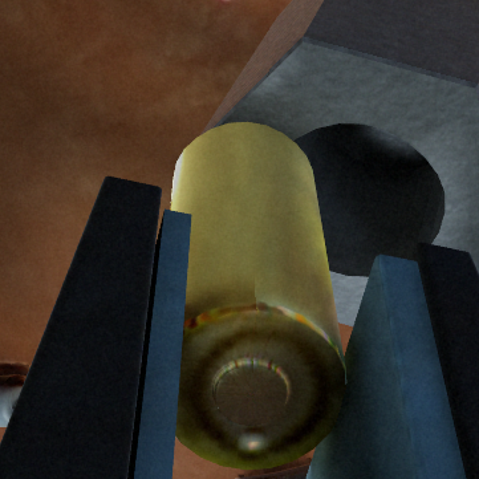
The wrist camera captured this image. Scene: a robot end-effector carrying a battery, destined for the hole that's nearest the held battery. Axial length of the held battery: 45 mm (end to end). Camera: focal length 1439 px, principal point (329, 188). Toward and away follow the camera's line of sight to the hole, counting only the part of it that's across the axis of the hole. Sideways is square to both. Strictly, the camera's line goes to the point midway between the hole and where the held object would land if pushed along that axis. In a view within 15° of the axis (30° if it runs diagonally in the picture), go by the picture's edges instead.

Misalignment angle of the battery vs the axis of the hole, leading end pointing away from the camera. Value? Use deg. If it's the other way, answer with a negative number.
11
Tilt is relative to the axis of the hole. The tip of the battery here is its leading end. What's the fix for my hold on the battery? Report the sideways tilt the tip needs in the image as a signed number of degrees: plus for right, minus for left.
11°
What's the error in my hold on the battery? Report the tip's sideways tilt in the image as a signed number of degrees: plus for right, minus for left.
-11°
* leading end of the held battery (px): (243, 179)
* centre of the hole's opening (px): (355, 197)
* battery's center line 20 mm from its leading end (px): (246, 256)
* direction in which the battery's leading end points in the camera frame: [-0.07, -0.35, 0.93]
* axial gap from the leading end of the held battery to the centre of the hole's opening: 4 mm
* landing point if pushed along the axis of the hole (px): (253, 161)
